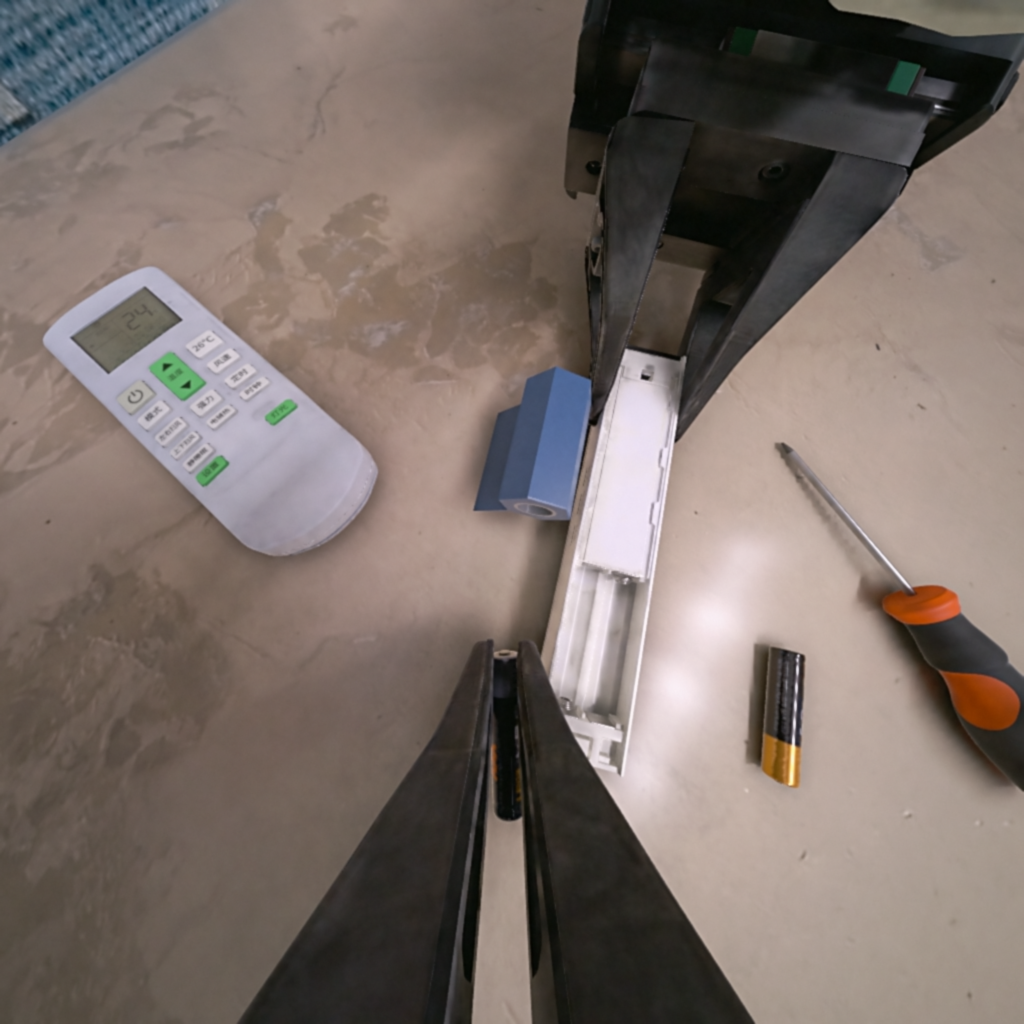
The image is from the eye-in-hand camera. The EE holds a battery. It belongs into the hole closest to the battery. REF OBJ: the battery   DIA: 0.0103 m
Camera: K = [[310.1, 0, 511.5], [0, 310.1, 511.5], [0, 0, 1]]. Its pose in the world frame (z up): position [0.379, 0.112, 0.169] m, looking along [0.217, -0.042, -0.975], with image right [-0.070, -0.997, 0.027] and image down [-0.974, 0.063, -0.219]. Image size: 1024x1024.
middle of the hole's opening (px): [534, 510]
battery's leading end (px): [504, 651]
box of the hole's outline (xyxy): [517, 504, 552, 515]
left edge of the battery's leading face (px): [489, 651]
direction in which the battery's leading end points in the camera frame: [-0.04, -0.98, 0.20]
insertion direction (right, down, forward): [0.22, -0.95, 0.22]
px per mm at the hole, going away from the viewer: 0.7
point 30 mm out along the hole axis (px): [516, 598]
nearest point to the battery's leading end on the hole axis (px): [504, 654]
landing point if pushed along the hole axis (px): [533, 513]
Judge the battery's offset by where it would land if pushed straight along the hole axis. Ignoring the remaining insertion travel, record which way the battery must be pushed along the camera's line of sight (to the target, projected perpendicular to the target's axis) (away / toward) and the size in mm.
Toward, 4.9 mm
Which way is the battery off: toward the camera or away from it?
Away from the camera, 4.9 mm.
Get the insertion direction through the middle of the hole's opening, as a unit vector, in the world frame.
[0.96, -0.28, 0.00]
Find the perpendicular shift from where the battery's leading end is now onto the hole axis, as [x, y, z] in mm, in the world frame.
[0.0, 0.0, 4.9]
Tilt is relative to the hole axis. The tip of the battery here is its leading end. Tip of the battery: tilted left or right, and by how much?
Left by 15°
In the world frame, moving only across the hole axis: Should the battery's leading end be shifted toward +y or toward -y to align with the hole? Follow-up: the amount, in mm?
0.0 mm
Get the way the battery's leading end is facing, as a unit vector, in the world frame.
[1.00, -0.03, 0.02]
